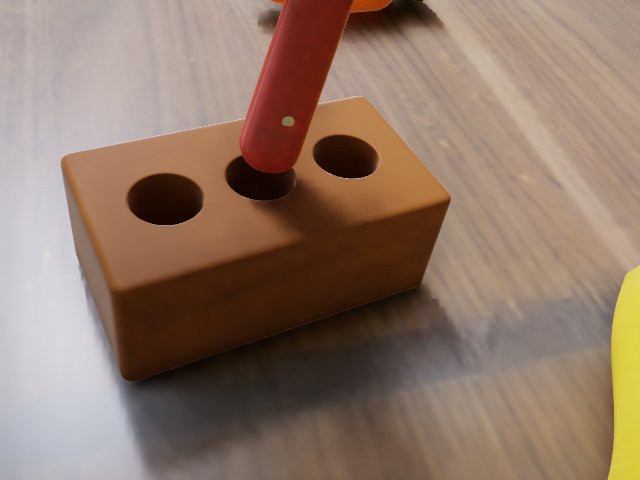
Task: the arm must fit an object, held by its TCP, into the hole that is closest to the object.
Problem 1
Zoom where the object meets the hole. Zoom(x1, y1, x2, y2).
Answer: zoom(130, 0, 490, 360)
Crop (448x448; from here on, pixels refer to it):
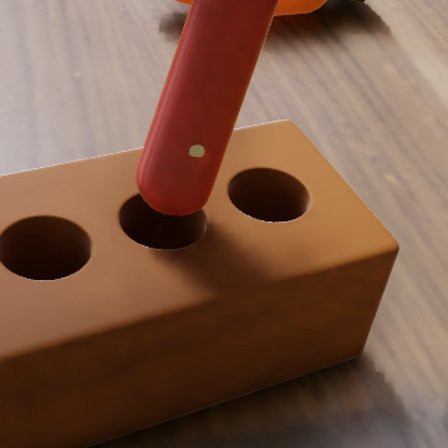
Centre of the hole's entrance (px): [163, 219]
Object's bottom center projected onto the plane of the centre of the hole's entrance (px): [164, 220]
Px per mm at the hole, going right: 4.4
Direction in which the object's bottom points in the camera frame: [-0.35, 0.72, 0.60]
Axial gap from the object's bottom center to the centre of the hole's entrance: 0.0048 m
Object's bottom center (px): [165, 204]
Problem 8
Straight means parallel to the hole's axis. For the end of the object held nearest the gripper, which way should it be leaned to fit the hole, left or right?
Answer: left
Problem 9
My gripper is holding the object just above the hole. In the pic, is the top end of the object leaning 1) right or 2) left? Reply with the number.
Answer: 1
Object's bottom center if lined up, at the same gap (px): [164, 203]
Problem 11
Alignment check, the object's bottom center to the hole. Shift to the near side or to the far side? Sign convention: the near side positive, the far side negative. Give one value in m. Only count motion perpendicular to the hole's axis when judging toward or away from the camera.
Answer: -0.0003
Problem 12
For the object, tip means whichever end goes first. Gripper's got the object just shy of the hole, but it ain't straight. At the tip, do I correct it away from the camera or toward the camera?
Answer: Away
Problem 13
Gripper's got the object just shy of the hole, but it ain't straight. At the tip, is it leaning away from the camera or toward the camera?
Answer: Toward
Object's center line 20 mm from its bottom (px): [194, 129]
